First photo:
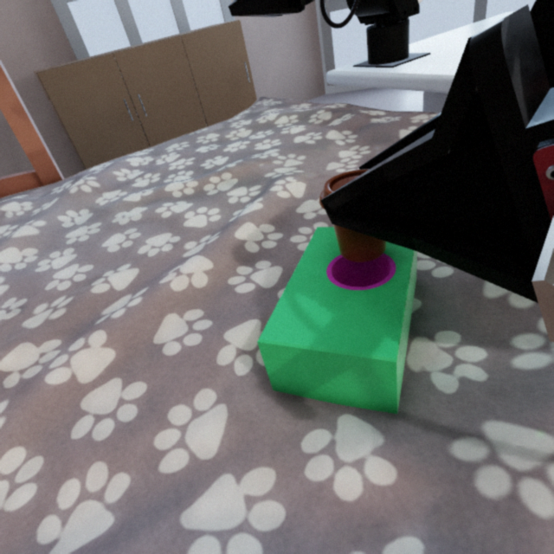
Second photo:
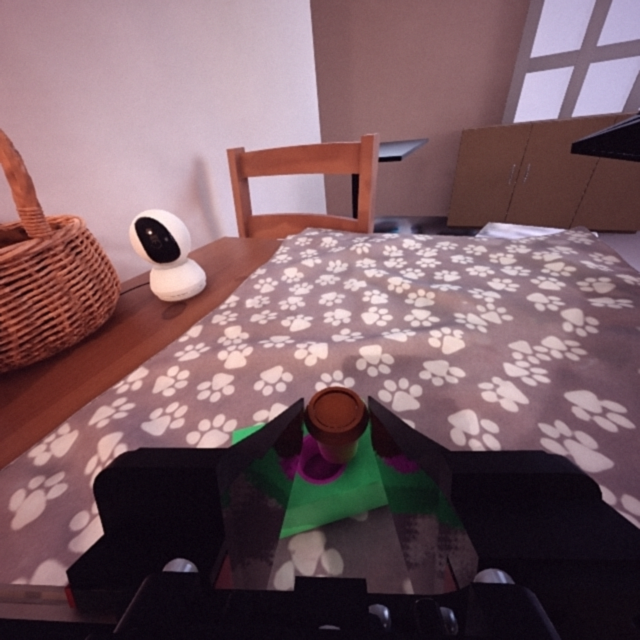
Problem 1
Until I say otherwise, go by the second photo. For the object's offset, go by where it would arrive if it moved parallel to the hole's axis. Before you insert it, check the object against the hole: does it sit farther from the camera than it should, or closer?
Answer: Farther
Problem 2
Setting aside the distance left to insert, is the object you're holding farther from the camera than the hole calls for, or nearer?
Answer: Farther
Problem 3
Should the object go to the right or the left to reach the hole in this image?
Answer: The left
